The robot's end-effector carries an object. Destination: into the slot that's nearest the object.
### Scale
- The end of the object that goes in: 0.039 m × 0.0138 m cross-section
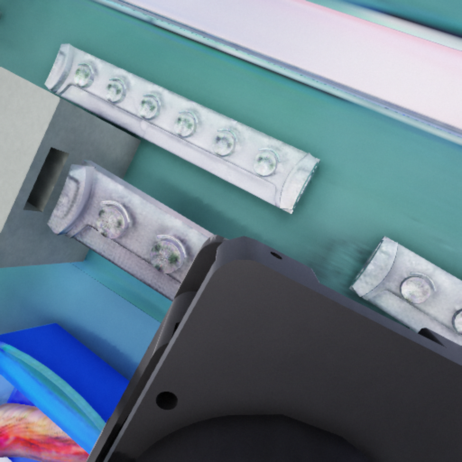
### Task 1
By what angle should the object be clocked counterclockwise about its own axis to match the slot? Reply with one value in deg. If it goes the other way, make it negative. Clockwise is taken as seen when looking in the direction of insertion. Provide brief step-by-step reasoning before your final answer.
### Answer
Across its leading end, its midline runs from (54, 226) to (82, 159)
Matched to the slot, that would run from (51, 226) to (85, 160)
So it's rolled about 7° counterclockwise
Answer: -7
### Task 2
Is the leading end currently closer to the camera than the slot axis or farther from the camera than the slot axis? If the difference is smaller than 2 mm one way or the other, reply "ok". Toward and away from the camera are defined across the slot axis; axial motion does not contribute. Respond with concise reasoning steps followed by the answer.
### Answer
Leading end at (68, 193), slot at (46, 180)
Gap along the axis ≈ 33.3 mm
Pushed straight in, it lands at (23, 166)
Its miss has a component of 27.5 px closer to the camera
Scale that way ≈ 1.41 px/mm
Offset = 27.5 / 1.41 = 19.5 mm
Answer: closer
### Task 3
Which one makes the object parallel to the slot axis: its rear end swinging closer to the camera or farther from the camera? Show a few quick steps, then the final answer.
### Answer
If it were straight, the object would be seen about 51° from end-on
It's seen about 59° from end-on
Its rear end leans 59 - 51 = 8° farther from the camera, so its leading end points closer to the camera
Answer: closer
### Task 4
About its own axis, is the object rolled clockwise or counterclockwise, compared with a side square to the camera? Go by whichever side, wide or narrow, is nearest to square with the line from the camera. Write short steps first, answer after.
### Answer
Across its leading end, its midline runs from (54, 226) to (82, 159)
Square to the camera, that would run from (45, 225) to (90, 163)
So it's rolled about 22° counterclockwise
Answer: counterclockwise
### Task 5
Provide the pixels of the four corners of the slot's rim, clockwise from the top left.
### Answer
(50, 147), (69, 153), (42, 211), (22, 209)
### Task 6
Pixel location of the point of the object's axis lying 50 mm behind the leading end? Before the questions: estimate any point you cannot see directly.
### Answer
(148, 243)
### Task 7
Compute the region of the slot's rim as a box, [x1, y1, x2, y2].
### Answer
[22, 147, 69, 211]
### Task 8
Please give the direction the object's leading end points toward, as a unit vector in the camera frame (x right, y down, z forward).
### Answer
[-0.85, -0.51, 0.13]
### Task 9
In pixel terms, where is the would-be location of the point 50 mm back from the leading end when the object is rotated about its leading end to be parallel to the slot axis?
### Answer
(144, 240)
